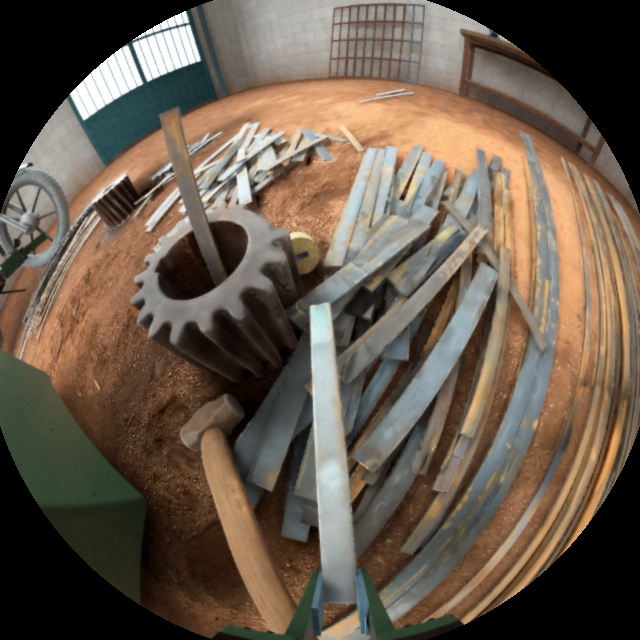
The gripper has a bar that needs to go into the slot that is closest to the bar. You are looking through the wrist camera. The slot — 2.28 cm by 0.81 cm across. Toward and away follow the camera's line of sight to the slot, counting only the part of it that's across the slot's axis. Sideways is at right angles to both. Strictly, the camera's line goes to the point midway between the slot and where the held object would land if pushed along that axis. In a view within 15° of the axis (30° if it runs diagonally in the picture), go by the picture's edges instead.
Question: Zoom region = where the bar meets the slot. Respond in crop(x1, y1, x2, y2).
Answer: crop(230, 230, 410, 410)
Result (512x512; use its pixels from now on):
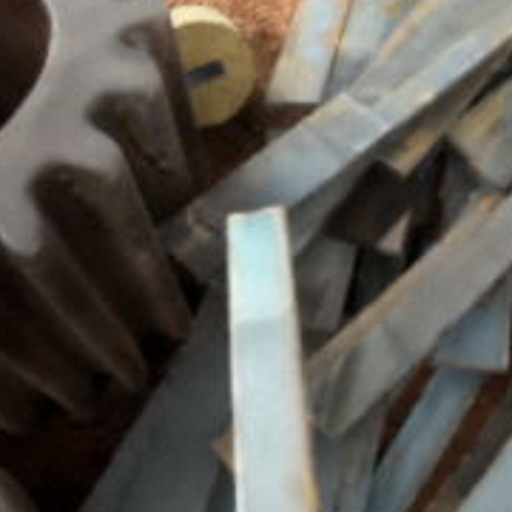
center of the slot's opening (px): [200, 75]
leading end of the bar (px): [256, 216]
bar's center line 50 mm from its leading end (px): [265, 338]
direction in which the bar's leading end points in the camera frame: [-0.05, -0.74, 0.67]

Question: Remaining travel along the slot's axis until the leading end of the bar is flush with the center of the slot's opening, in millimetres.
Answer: Unclear from this far: roughly 100 to 135 mm. A closer look would settle it.
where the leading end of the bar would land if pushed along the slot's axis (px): [200, 86]

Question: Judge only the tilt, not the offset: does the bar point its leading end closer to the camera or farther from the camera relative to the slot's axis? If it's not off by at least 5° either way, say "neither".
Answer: closer

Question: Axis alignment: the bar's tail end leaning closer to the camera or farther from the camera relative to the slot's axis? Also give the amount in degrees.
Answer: farther, 9°

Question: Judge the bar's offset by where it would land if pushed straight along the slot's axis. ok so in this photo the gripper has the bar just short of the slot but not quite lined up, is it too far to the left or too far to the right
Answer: too far to the left

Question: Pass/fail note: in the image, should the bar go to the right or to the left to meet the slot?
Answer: To the right

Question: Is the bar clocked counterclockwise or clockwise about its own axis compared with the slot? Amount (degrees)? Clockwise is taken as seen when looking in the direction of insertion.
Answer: clockwise, 5°

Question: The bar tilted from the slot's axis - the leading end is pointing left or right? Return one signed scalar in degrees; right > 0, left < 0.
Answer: 13

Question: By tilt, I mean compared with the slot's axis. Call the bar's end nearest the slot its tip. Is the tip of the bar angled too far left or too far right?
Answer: Too far right

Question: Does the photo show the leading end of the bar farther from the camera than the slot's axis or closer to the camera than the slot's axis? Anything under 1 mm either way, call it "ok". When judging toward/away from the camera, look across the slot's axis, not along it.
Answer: farther

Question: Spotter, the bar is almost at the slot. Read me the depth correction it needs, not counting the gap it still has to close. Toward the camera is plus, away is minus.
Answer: +5.3 mm
